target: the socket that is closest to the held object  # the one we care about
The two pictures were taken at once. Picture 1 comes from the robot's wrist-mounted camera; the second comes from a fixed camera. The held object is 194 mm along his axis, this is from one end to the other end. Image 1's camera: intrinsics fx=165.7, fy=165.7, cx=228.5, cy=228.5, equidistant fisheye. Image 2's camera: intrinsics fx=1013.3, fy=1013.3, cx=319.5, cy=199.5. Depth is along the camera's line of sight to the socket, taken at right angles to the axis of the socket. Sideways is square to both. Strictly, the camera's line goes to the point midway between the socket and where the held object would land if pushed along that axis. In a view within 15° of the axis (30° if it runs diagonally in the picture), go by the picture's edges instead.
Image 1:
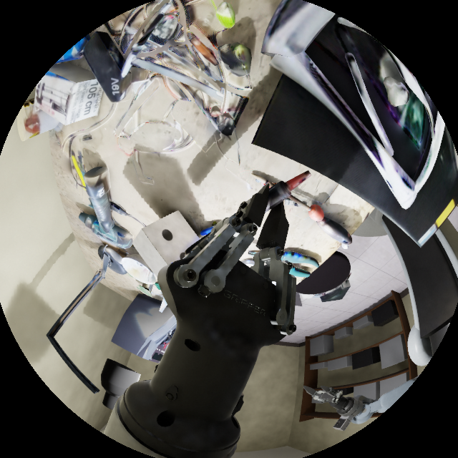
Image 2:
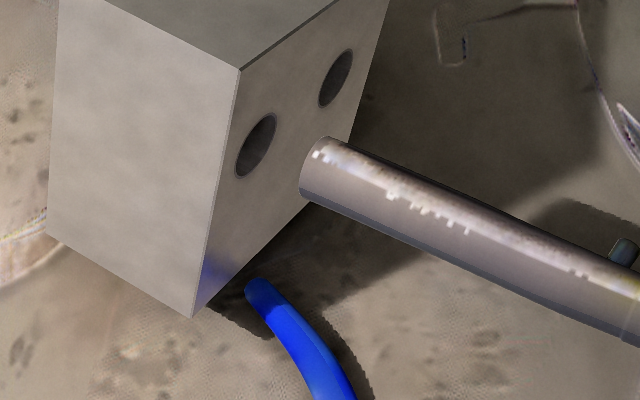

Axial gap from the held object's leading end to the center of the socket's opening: 17.3 mm
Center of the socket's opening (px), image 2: [256, 146]
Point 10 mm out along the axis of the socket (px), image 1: [188, 255]
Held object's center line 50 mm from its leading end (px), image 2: [488, 241]
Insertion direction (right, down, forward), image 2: [-0.85, -0.46, 0.25]
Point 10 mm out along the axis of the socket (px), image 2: [287, 162]
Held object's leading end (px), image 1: [189, 254]
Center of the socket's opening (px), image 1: [185, 258]
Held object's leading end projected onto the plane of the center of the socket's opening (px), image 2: [259, 137]
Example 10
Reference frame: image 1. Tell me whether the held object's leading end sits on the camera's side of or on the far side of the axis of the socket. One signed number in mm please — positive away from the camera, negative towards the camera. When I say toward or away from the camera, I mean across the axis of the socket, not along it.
-2.7
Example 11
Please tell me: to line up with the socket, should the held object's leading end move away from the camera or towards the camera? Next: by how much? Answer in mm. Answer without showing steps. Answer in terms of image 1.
Away, 2.7 mm
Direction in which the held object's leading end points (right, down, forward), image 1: [-0.65, 0.44, 0.62]
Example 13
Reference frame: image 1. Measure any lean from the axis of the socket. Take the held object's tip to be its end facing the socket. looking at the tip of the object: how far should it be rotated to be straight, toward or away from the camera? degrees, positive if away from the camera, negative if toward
-5.2°
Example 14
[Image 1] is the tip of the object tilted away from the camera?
yes
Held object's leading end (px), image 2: [313, 166]
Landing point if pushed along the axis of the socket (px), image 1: [183, 258]
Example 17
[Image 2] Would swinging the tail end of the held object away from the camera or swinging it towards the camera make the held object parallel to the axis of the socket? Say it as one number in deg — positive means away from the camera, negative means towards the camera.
+2.7
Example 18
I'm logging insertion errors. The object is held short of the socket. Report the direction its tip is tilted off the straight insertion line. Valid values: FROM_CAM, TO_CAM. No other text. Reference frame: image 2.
FROM_CAM
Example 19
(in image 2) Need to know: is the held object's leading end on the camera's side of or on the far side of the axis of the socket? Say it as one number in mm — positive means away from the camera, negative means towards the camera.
-1.2
